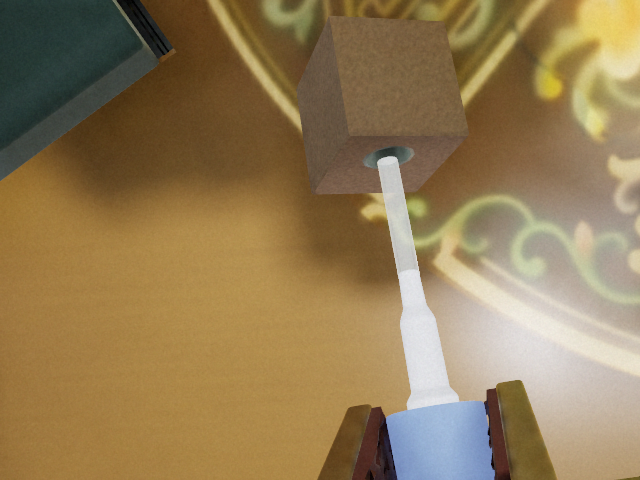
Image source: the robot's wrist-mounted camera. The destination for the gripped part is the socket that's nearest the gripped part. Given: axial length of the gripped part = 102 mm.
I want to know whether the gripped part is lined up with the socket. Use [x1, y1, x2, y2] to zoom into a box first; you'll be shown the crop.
[290, 110, 470, 290]
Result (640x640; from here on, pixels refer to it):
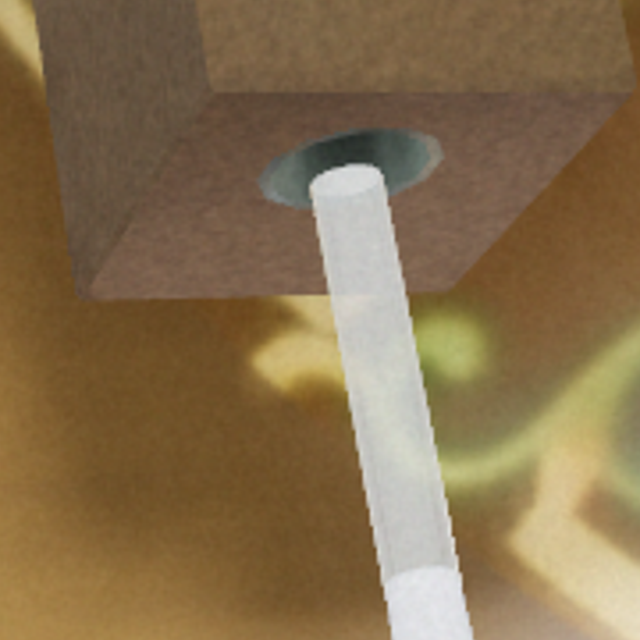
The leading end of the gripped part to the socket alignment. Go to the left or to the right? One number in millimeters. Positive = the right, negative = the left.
0.4
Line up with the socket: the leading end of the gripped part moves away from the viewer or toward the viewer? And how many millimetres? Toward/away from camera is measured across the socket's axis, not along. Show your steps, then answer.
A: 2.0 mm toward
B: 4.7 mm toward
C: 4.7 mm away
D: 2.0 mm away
Leading end at (346, 181), socket at (350, 169)
Gap along the axis ≈ 2.9 mm
Pushed straight in, it lands at (339, 141)
Its miss has a component of 29.0 px toward the viewer
Scale that way ≈ 6.23 px/mm
Offset = 29.0 / 6.23 = 4.7 mm
=> C
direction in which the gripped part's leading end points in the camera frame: [-0.14, -0.94, 0.31]
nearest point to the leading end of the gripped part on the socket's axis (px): (357, 207)
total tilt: 1°
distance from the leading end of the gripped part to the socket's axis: 4.7 mm
